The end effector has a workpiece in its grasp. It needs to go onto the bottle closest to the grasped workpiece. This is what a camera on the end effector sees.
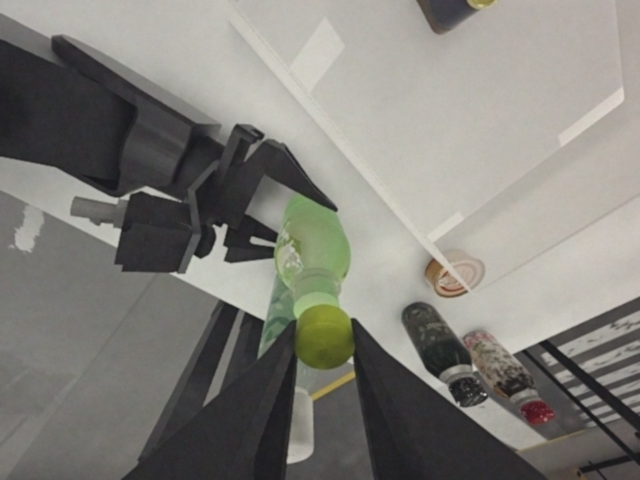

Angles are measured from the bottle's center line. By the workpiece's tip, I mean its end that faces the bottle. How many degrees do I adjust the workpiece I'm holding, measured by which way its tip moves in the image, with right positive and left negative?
-4.4°
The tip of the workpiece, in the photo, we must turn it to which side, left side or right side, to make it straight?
left
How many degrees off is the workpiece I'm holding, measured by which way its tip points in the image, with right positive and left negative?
4.4°
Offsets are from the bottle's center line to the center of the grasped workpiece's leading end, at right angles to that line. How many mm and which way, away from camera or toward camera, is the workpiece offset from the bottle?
8 mm away from the camera.
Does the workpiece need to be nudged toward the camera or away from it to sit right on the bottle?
Toward it
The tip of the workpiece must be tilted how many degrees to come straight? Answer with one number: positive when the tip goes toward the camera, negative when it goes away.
+9.7°
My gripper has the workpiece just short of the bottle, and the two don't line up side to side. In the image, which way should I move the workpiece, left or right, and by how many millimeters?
Left, 3 mm
